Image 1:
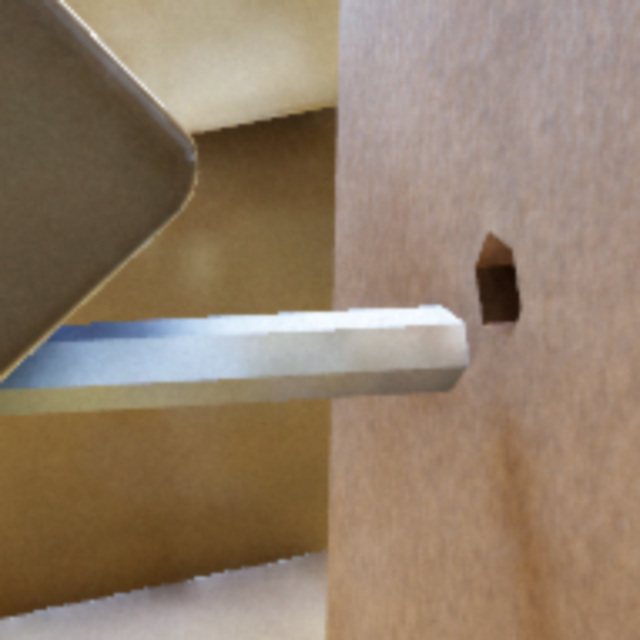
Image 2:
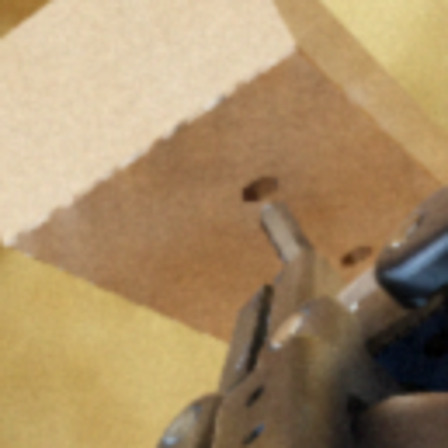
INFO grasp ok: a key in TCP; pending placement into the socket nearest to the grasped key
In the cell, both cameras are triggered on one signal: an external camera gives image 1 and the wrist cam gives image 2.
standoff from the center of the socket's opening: 2.3 mm
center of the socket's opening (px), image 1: [497, 288]
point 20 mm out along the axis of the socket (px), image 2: [310, 293]
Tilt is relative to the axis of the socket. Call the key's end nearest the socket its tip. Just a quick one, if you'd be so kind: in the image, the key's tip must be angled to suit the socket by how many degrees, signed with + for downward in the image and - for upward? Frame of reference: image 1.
-3°
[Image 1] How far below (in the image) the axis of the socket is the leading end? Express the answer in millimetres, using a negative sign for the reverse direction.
3.4
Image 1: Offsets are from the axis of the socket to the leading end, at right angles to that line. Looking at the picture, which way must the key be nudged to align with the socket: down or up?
Up
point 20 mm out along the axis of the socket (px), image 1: [170, 323]
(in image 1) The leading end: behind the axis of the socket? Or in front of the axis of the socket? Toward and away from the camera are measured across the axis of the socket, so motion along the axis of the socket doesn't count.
behind
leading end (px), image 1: [449, 348]
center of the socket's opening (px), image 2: [260, 189]
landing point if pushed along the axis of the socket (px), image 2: [266, 201]
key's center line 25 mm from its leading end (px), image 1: [62, 368]
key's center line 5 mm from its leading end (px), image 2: [285, 234]
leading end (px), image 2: [271, 212]
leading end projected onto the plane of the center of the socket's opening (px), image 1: [486, 345]
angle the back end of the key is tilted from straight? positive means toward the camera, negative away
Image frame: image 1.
+9°
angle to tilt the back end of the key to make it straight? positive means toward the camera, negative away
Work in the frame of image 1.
-9°
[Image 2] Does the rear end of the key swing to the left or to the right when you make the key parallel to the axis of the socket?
left
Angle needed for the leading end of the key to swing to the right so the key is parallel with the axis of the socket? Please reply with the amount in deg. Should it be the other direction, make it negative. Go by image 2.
5
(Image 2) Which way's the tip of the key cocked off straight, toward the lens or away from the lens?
Away
